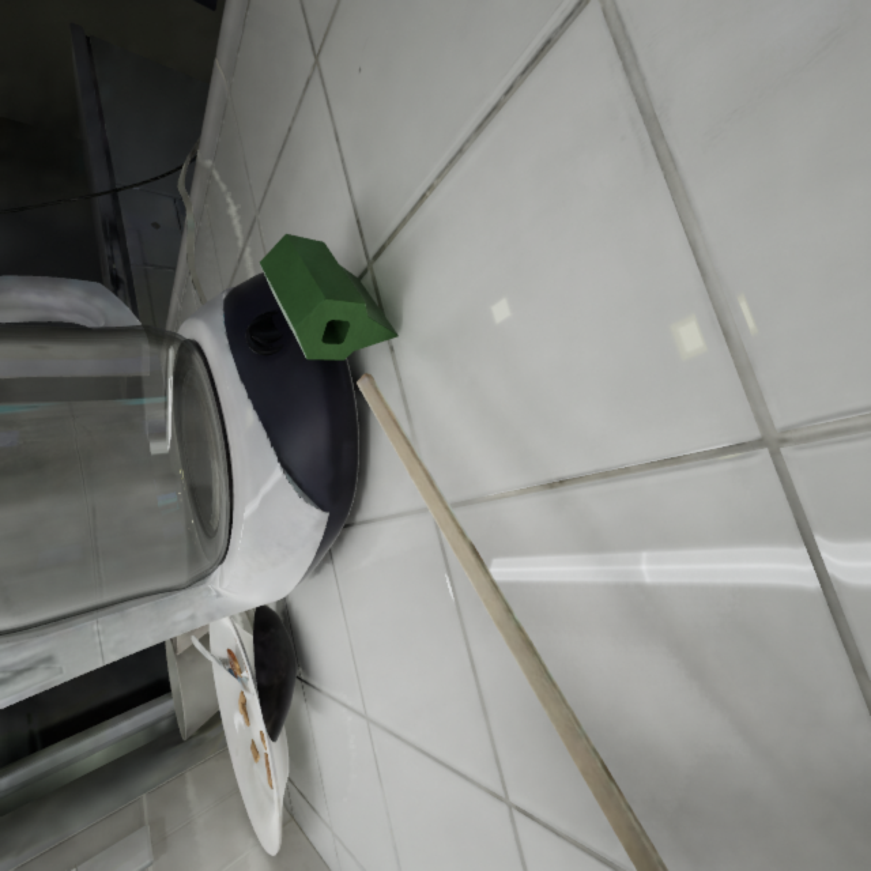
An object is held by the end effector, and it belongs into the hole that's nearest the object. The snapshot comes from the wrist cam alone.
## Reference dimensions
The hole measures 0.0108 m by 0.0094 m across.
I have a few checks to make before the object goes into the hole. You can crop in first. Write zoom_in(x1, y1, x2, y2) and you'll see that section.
zoom_in(260, 260, 450, 450)
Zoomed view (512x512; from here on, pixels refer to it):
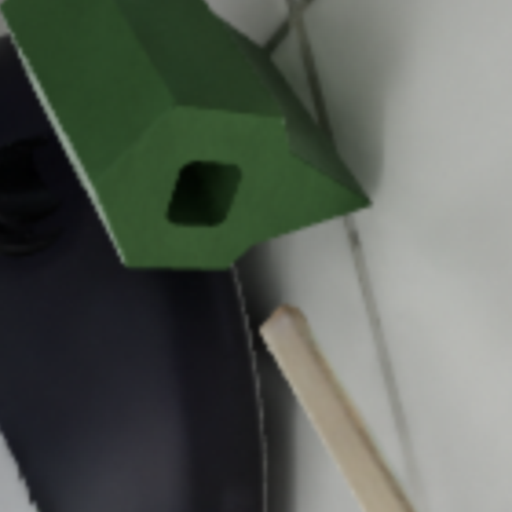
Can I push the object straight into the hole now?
Not yet. Roll the object 22° anticlockwise, as seen from its rear end. Then push it straight in.
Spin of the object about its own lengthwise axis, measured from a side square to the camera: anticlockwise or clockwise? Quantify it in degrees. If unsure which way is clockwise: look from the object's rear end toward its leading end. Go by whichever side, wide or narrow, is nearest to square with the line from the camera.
Hard to tell from this view: somewhere between 17° anticlockwise and 46° anticlockwise. A closer look or another angle would help.
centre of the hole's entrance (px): [204, 194]
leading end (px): [280, 321]
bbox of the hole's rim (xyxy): [162, 159, 246, 227]
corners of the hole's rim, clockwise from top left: [183, 159], [246, 164], [223, 227], [162, 224]
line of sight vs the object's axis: 51°
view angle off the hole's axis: 44°
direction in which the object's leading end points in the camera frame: [-0.48, -0.75, 0.46]
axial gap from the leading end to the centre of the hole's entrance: 25.5 mm
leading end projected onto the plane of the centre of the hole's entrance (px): [205, 195]
